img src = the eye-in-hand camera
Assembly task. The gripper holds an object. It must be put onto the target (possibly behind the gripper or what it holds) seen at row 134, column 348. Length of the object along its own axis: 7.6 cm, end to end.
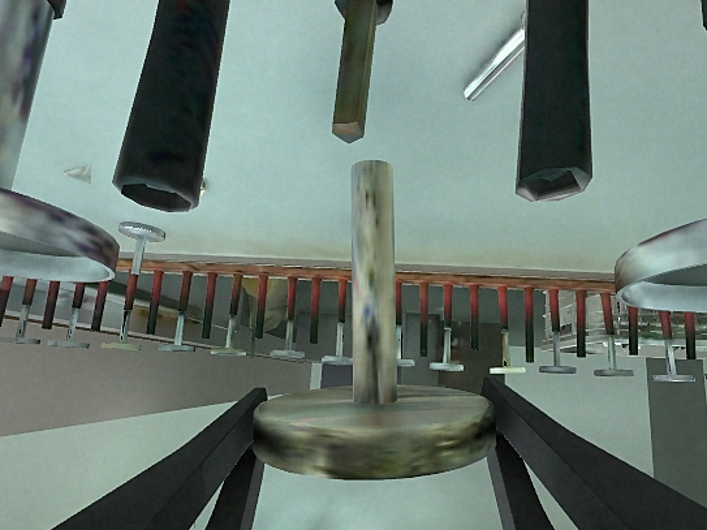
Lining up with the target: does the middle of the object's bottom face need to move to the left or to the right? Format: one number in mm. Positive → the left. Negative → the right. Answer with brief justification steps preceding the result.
Leading end at [372, 169], target at [348, 134]
Gap along the axis ≈ 1.1 mm
Pushed straight on, it lands at [372, 165]
Its miss has a component of 26.2 px to the right
Scale that way ≈ 3.67 px/mm
Offset = 26.2 / 3.67 = 7.1 mm
Answer: 7.1
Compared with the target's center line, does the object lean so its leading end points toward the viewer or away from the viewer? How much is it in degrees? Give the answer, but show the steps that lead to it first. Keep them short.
If it were straight, the object would be seen about 60° from end-on
It's seen about 66° from end-on
Its rear end leans 66 - 60 = 6° away from the viewer, so its leading end points toward the viewer
Answer: Toward, 6 degrees
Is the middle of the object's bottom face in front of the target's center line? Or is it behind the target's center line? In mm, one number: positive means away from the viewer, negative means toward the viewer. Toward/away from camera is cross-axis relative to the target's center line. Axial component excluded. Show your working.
Leading end at [372, 169], target at [348, 134]
Gap along the axis ≈ 1.1 mm
Pushed straight on, it lands at [372, 165]
Its miss has a component of 28.7 px away from the viewer
Scale that way ≈ 2.12 px/mm
Offset = 28.7 / 2.12 = 13.5 mm
Answer: 13.5
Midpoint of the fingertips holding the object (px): [375, 397]
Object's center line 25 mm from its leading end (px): [373, 254]
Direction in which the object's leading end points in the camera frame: [-0.02, -1.00, 0.06]
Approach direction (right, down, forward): [0.05, -0.98, 0.18]
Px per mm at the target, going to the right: 3.9
